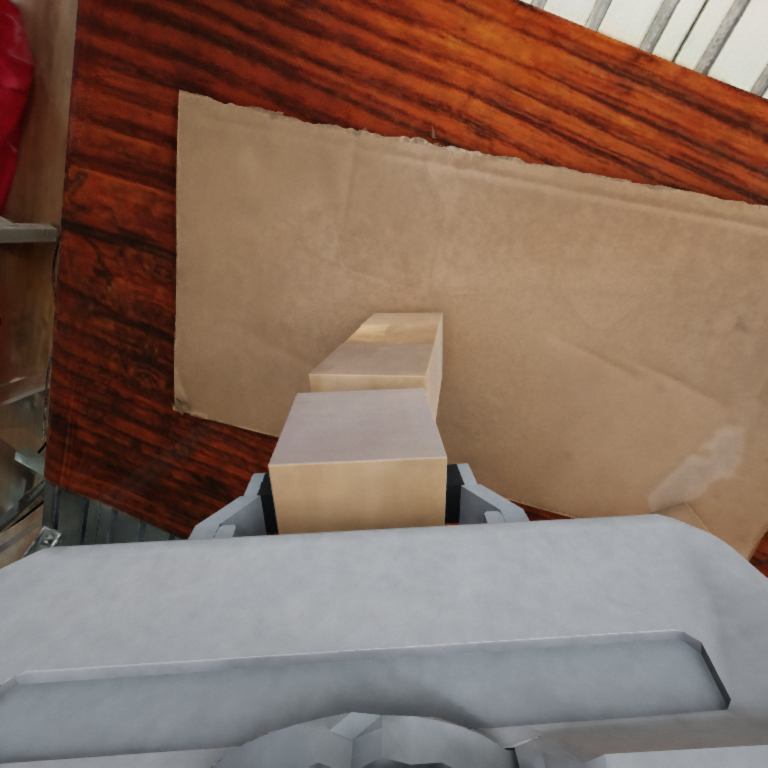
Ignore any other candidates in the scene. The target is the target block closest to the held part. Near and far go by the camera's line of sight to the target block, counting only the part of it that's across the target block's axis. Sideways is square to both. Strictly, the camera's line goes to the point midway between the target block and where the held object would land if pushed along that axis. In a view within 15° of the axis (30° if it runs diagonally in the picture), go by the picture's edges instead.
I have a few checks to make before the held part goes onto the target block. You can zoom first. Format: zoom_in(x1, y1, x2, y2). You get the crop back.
zoom_in(230, 340, 470, 580)
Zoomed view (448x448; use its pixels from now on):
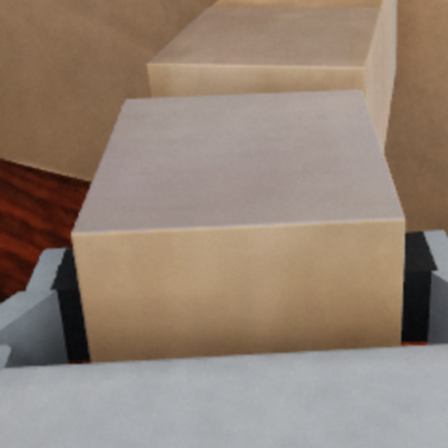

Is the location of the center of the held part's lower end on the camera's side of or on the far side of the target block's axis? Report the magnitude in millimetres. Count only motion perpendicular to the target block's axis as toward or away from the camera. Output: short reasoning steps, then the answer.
Leading end at (249, 200), target block at (259, 172)
Gap along the axis ≈ 9.2 mm
Pushed straight on, it lands at (256, 184)
Its miss has a component of 11.7 px away from the camera
Scale that way ≈ 3.24 px/mm
Offset = 11.7 / 3.24 = 3.6 mm
So: far side, 3.6 mm

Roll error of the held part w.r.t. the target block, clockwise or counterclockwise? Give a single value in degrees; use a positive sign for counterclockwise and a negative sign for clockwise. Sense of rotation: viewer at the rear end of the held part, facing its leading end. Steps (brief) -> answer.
Across its leading end, its midline runs from (136, 204) to (361, 196)
Matched to the target block, that would run from (137, 206) to (361, 194)
So it's rolled about 1° clockwise
So: -1

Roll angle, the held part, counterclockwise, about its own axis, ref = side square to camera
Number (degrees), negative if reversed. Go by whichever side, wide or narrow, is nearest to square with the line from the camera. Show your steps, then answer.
Across its leading end, its midline runs from (136, 204) to (361, 196)
Square to the camera, that would run from (136, 198) to (360, 202)
So it's rolled about 4° counterclockwise
So: +4

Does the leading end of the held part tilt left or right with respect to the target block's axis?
left

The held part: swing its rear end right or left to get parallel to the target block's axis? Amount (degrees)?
left, 12°
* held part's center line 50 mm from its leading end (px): (246, 330)
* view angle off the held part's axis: 31°
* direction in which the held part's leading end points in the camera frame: [-0.03, -0.38, 0.93]
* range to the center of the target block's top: 20.9 cm
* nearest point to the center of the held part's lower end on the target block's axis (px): (251, 188)
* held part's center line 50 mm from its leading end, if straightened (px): (193, 321)
